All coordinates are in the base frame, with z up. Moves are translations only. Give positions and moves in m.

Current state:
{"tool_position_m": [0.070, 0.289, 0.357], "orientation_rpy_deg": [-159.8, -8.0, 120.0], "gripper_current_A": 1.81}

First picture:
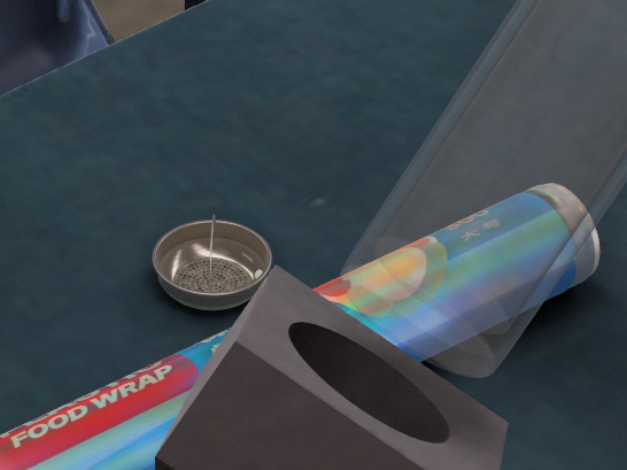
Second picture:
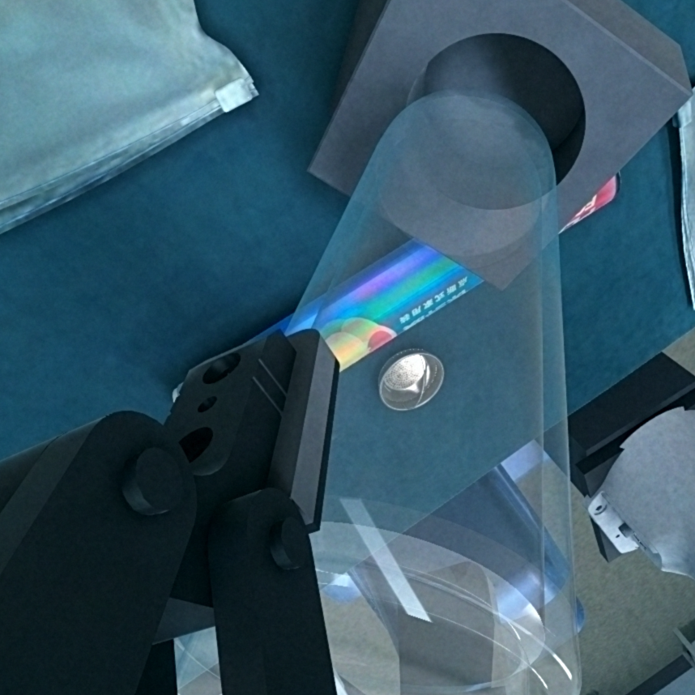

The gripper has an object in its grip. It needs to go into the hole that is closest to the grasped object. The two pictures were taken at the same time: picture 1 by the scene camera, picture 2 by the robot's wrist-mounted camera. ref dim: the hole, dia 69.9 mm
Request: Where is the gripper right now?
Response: [0.070, 0.289, 0.357]

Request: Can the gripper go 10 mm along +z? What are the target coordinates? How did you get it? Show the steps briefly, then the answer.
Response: Now at [0.070, 0.289, 0.357]
Move by [0.000, 0.000, 0.010]
x: 0.070 + 0.000 = 0.070
y: 0.289 + 0.000 = 0.289
z: 0.357 + 0.010 = 0.367
Final answer: [0.070, 0.289, 0.367]
